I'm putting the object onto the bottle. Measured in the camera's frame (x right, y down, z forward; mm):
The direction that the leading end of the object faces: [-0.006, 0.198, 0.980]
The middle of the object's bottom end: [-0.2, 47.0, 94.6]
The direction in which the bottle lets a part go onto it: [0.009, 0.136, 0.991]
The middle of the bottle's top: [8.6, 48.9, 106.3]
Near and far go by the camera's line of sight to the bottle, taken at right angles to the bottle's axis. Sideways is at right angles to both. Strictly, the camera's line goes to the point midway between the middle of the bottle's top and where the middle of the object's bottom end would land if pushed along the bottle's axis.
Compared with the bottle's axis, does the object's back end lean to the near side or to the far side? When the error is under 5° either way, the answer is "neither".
neither

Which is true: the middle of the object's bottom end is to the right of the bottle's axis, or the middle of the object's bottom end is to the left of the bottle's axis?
left

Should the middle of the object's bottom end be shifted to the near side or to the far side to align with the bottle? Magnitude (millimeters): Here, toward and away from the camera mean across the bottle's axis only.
far side, 1 mm

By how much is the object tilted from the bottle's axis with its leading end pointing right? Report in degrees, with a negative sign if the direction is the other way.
-1
